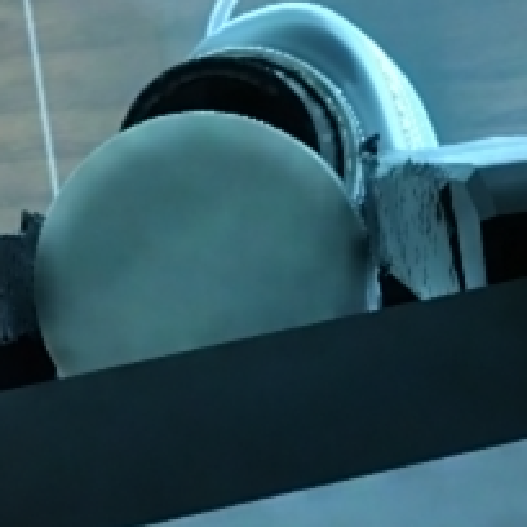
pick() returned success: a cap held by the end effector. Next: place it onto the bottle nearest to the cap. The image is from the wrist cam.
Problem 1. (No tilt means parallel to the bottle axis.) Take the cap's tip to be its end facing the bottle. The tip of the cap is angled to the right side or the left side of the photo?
It is angled to the left side.
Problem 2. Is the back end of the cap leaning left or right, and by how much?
Right, 9°
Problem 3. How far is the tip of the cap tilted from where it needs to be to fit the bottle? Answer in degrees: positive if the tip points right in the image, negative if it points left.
-9°
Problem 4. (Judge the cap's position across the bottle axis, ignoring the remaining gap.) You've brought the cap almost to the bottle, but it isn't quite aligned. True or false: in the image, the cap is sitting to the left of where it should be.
False
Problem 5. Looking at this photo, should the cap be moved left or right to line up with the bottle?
It should be moved left.
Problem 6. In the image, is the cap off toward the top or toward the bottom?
Bottom
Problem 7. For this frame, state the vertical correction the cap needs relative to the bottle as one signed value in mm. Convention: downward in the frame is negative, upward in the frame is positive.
+11.3 mm
